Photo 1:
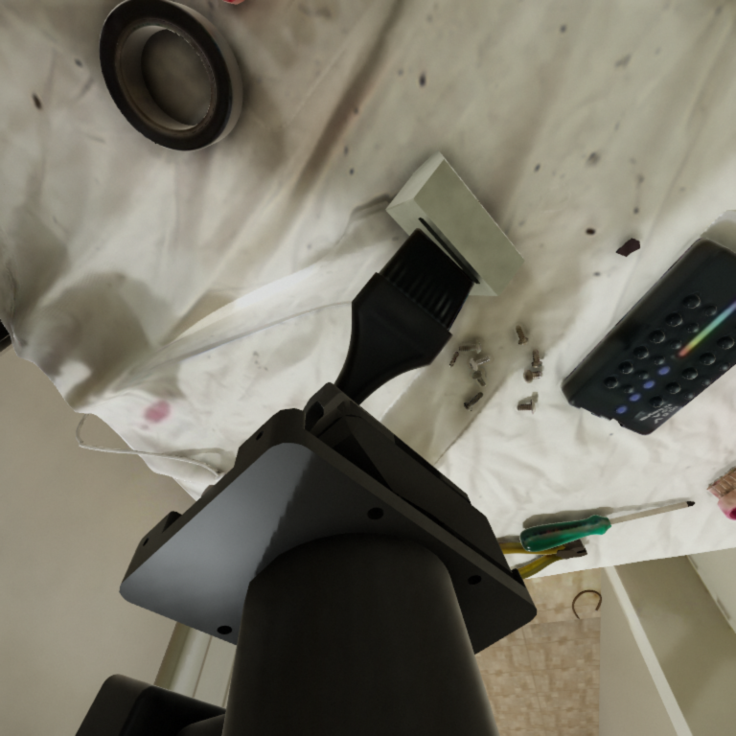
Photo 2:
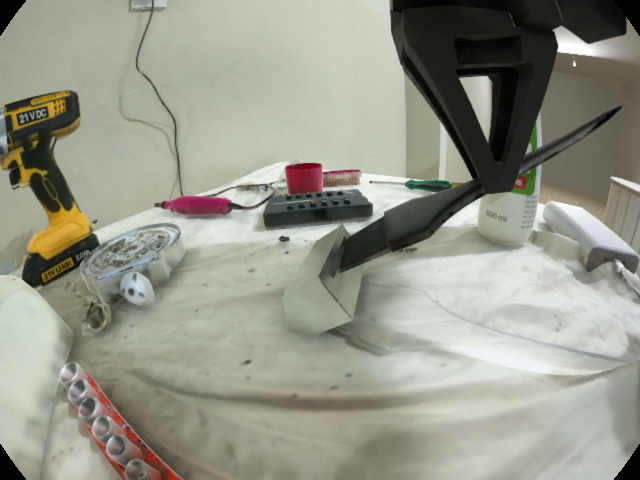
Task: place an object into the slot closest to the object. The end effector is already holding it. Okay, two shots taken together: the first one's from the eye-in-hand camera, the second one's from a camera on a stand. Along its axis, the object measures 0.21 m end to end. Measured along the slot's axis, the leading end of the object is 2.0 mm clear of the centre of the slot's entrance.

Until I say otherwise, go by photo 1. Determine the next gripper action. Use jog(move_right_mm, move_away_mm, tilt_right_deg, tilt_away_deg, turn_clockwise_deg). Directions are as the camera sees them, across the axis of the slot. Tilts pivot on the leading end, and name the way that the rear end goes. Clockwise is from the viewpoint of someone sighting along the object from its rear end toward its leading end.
jog(-0.1, -0.2, -1, -6, 0)
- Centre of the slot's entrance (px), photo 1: [450, 252]
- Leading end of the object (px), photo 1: [448, 255]
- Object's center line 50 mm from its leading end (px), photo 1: [386, 339]
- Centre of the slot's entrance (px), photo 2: [340, 255]
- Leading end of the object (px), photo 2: [343, 253]
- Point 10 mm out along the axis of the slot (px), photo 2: [354, 246]
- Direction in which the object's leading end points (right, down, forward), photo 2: [-0.83, 0.42, 0.37]
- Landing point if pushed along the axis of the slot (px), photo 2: [340, 255]
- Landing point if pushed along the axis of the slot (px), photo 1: [450, 252]
